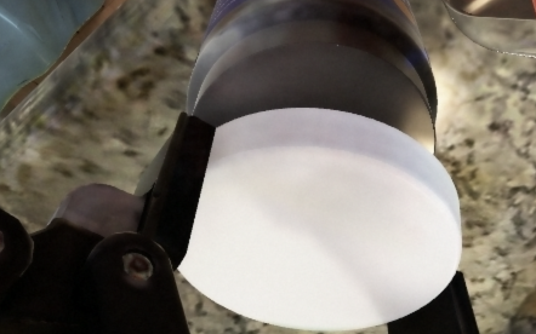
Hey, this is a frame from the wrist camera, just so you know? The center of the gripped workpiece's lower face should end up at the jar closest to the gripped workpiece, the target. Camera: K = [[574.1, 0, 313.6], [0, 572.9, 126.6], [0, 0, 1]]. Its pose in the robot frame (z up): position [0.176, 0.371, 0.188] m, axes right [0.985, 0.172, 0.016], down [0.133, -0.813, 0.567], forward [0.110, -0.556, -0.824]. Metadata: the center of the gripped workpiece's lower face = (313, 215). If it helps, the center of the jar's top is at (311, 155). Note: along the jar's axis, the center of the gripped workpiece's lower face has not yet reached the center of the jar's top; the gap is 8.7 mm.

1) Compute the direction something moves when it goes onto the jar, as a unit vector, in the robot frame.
[0.00, 0.00, -1.00]
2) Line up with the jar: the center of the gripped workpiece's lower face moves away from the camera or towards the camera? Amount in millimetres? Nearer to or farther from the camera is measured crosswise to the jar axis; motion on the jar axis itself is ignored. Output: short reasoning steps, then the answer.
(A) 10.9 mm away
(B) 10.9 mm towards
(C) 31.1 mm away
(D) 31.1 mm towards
Leading end at (313, 215), jar at (311, 155)
Gap along the axis ≈ 8.7 mm
Pushed straight on, it lands at (313, 190)
Its miss has a component of 35.3 px away from the camera
Scale that way ≈ 3.25 px/mm
Offset = 35.3 / 3.25 = 10.9 mm
Answer: B
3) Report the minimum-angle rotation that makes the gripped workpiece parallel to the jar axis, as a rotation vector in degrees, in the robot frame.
[-8, 5, 0]
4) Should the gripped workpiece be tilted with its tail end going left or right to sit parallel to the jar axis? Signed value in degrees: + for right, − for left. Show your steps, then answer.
Leading end at (313, 215)
10 mm back along its center line: (309, 250)
If it were straight, that would be at (314, 246)
The difference has a component of 5.3 px left
At about 4.58 px/mm, that's 5.3 / 4.58 = 1.2 mm
Its tail end leans asin(1.2 / 10) = 7° that way, so its leading end points right
Answer: 7
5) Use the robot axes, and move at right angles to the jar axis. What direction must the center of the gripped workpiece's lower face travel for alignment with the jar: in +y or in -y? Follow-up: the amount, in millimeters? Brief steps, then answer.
Move right ≈ -0.1 mm, along [0.98, 0.19, 0.00]
Move away from the camera ≈ -10.9 mm, along [0.19, -0.98, 0.00]
y: -0.1 × 0.19 + -10.9 × -0.98 = 10.7 mm
Answer: +y, 10.7 mm
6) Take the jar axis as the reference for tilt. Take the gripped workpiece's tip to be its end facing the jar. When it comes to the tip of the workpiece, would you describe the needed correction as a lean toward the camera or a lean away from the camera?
Away
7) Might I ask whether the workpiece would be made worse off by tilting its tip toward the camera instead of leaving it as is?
Yes
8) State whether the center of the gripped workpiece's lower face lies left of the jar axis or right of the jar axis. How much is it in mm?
Right, 0.1 mm
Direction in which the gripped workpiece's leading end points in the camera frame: [0.10, -0.66, 0.74]
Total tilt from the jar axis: 10 degrees
